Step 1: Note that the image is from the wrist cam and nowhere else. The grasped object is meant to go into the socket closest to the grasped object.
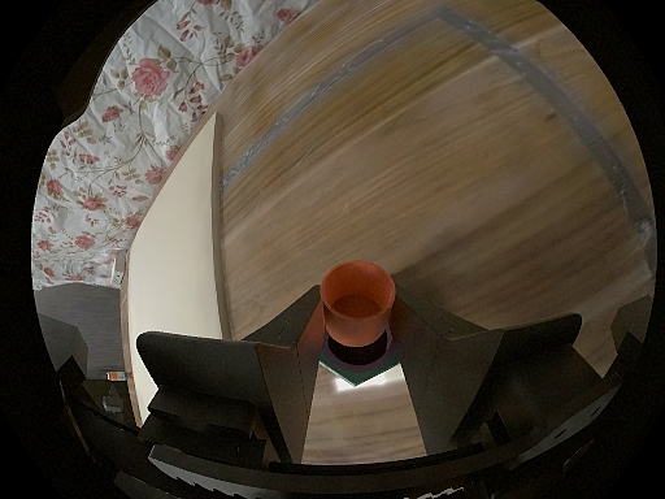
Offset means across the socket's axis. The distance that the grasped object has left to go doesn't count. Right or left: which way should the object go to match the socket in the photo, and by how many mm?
Right, 2.1 mm
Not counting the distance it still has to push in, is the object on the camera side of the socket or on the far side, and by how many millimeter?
On the far side, 4.3 mm.
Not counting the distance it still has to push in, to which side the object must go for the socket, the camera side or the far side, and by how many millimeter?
To the camera side, 4.3 mm.
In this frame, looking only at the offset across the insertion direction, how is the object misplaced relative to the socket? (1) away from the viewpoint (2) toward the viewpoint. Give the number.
1
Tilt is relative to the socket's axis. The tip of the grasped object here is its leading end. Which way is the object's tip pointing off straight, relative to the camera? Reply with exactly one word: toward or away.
toward
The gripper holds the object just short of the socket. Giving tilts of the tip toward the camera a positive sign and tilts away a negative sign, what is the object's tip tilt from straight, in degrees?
+11°
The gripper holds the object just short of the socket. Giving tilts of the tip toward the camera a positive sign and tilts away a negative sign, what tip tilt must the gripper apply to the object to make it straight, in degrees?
-11°
